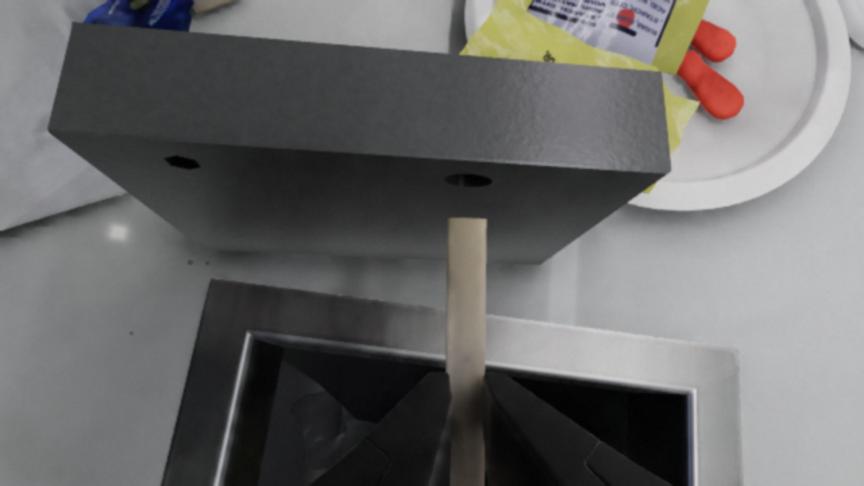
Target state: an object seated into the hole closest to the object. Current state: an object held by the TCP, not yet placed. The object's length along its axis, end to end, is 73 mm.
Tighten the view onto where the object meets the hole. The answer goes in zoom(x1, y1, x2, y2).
zoom(300, 150, 560, 410)
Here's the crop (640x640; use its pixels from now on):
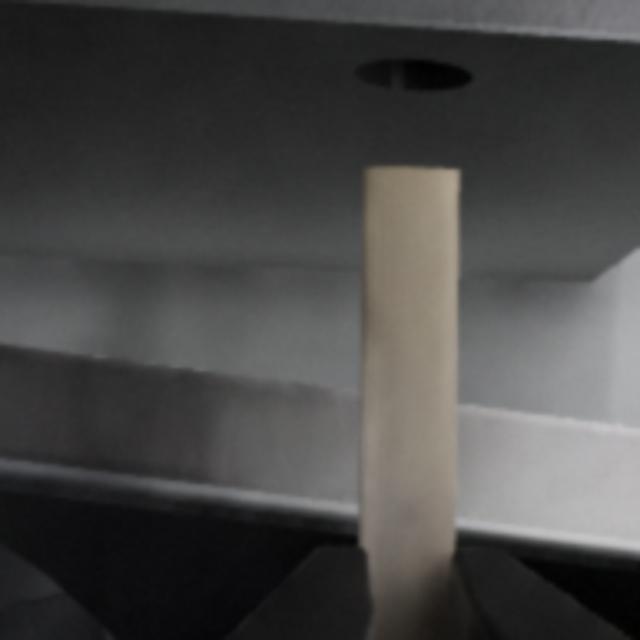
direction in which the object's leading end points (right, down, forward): [0.01, -1.00, 0.02]
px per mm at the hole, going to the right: 11.4
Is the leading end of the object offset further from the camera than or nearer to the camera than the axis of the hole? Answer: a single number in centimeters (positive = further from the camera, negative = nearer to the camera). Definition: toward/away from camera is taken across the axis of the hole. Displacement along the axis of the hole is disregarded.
-0.11
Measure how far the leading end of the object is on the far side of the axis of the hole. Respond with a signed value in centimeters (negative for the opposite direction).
-0.11
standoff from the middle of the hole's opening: 0.90 cm
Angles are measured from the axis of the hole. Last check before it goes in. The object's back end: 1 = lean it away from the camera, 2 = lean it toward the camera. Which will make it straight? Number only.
2
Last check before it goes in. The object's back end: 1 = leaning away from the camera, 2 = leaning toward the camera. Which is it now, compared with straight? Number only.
1
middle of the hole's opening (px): [413, 75]
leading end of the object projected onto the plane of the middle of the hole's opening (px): [411, 70]
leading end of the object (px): [410, 169]
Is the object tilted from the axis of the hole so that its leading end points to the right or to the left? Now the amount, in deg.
0°
